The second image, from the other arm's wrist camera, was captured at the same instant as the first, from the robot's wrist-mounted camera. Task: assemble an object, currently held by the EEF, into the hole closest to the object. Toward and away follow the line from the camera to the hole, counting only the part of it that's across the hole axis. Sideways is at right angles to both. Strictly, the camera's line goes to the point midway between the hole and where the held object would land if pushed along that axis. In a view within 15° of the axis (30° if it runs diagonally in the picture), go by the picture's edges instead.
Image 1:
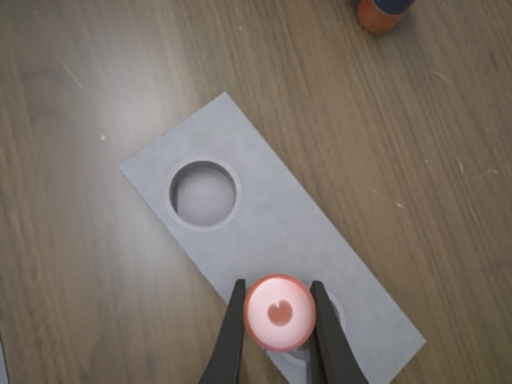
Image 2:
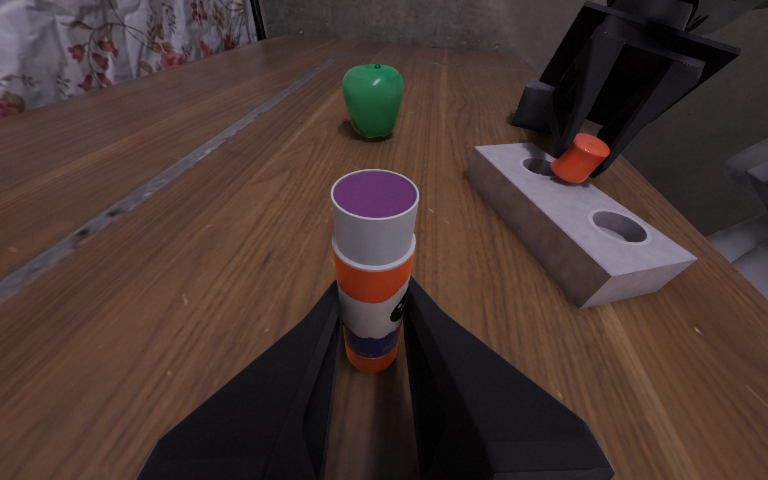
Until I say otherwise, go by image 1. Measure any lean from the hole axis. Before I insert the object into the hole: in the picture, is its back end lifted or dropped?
Lifted
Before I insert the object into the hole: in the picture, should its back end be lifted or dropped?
Dropped
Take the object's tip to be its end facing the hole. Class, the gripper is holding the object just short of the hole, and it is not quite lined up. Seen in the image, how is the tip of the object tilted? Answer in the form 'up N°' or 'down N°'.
down 7°
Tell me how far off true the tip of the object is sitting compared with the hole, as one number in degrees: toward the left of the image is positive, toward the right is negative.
-10°
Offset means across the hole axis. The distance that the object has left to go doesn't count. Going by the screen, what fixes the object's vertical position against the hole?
Bring it lower
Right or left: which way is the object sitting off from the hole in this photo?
left
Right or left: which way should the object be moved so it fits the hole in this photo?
right
